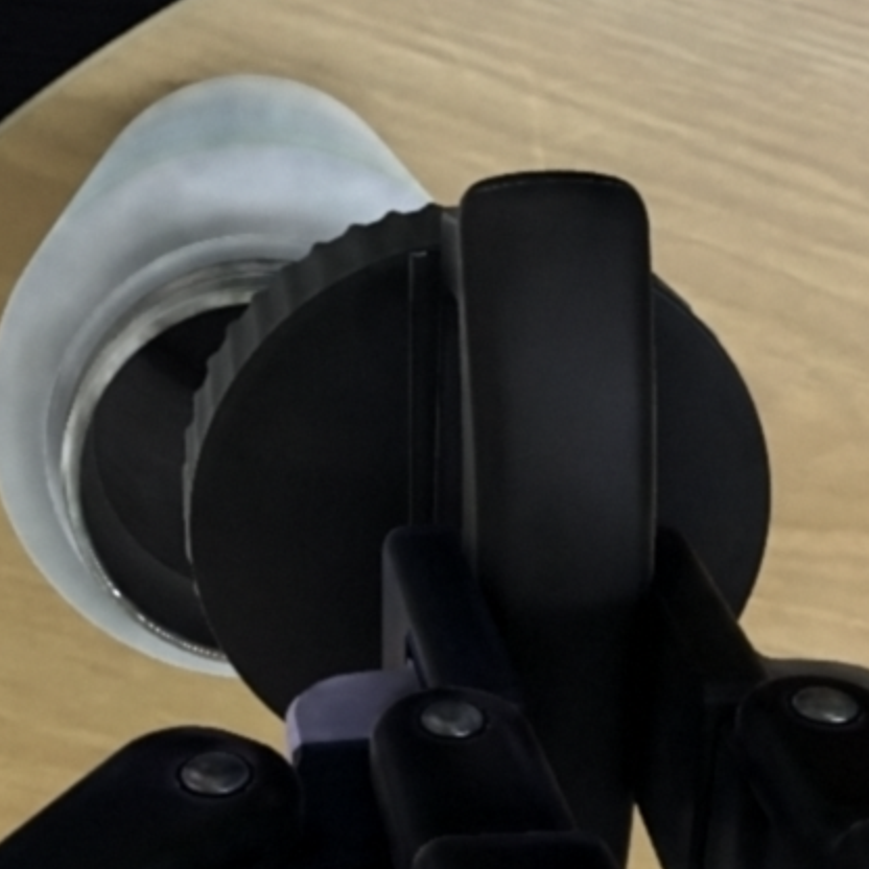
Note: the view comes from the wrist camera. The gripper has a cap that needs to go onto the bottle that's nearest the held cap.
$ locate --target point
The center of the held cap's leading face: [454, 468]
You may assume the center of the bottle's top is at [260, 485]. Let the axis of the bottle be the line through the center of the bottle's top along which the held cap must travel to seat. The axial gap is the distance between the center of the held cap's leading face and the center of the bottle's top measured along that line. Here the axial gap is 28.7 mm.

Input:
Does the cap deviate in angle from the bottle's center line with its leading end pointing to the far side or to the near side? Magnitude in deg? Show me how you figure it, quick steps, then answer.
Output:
If it were straight, the cap would be seen about 18° from end-on
It's seen about 21° from end-on
Its tail end leans 21 - 18 = 3° to the far side, so its leading end points to the near side
Answer: Near side, 3 degrees
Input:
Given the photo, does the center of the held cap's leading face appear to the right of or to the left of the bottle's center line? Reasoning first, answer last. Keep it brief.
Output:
Leading end at [454, 468], bottle at [260, 485]
Gap along the axis ≈ 28.7 mm
Pushed straight on, it lands at [429, 413]
Its miss has a component of 180.7 px right
Scale that way ≈ 6.94 px/mm
Offset = 180.7 / 6.94 = 26.0 mm
Answer: Right
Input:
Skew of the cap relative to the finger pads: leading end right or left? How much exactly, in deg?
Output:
Left, 1 degree
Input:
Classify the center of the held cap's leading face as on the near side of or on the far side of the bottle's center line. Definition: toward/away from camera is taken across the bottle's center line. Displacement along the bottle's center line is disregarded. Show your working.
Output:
Leading end at [454, 468], bottle at [260, 485]
Gap along the axis ≈ 28.7 mm
Pushed straight on, it lands at [429, 413]
Its miss has a component of 31.9 px to the near side
Scale that way ≈ 6.66 px/mm
Offset = 31.9 / 6.66 = 4.8 mm
Answer: Near side
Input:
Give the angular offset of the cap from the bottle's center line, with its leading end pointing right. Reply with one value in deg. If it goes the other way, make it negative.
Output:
-1
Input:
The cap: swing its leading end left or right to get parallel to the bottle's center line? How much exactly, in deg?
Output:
Right, 1 degree
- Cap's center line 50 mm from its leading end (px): [529, 633]
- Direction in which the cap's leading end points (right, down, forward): [-0.03, -0.35, 0.94]
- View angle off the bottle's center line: 17 degrees
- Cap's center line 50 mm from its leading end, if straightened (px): [515, 606]
